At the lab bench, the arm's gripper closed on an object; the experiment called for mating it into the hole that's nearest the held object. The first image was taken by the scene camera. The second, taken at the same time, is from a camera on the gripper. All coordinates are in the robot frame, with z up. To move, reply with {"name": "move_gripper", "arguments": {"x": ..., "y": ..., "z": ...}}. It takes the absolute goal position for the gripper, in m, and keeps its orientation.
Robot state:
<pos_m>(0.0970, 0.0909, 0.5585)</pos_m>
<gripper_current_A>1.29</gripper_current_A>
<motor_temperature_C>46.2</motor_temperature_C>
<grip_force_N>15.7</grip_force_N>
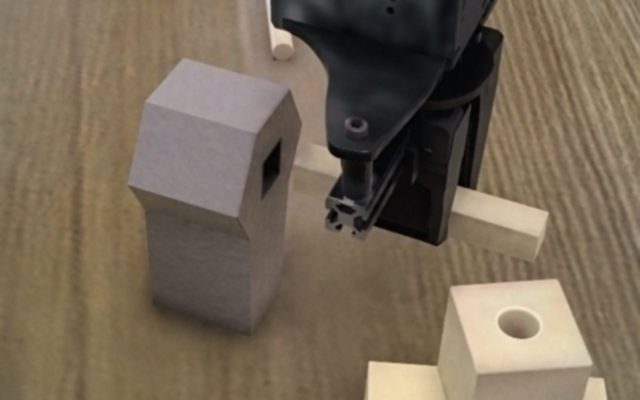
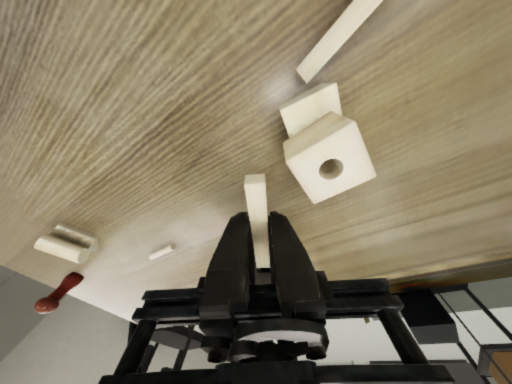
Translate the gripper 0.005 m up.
{"name": "move_gripper", "arguments": {"x": 0.0970, "y": 0.0909, "z": 0.5635}}
